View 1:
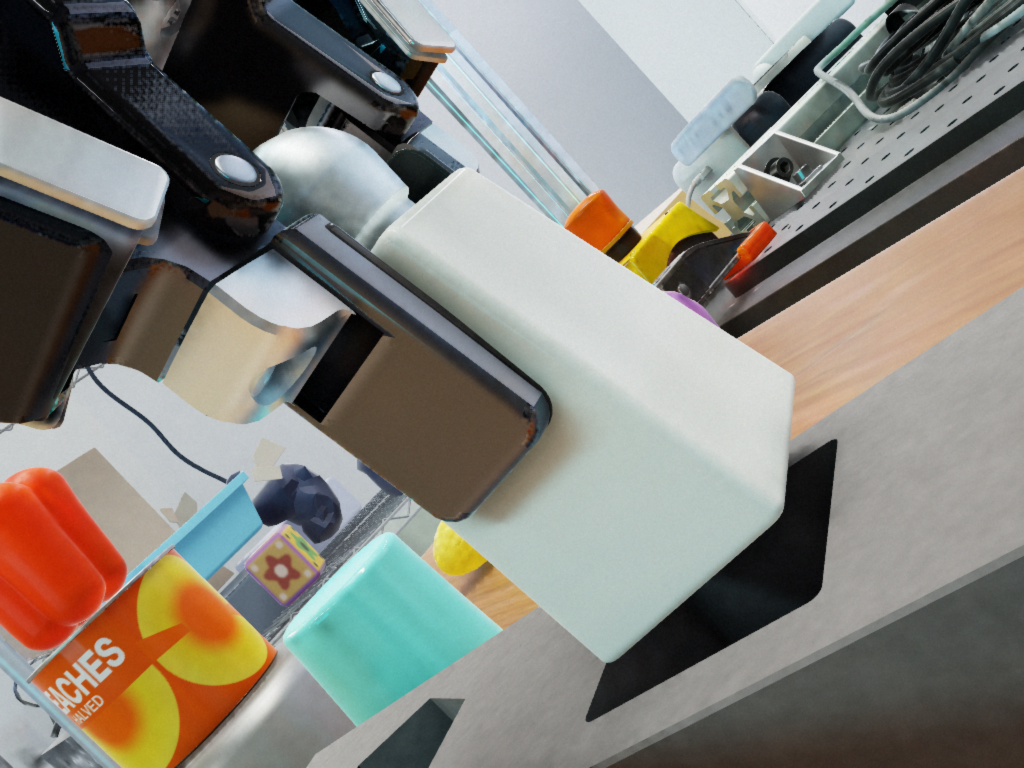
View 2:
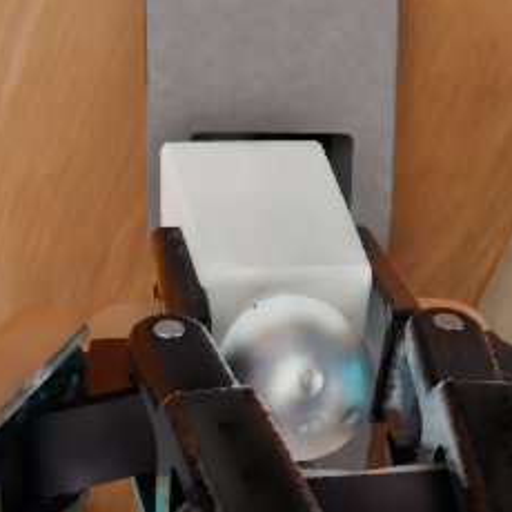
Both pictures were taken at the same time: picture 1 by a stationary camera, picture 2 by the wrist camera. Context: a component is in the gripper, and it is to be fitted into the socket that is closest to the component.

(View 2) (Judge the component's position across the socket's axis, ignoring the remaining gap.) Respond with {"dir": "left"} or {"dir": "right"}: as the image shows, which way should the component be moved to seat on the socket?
{"dir": "right"}
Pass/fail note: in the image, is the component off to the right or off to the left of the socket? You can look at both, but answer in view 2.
Off to the left
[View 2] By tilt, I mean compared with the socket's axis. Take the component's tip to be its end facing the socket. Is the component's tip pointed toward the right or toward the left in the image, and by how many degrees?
Toward the left, 3.8°
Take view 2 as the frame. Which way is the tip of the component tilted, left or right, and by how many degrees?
Left, 3.8 degrees
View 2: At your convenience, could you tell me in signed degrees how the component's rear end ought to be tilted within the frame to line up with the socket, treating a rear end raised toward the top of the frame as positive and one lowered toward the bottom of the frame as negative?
+8.9°
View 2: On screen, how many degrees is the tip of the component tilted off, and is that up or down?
8.9°, up
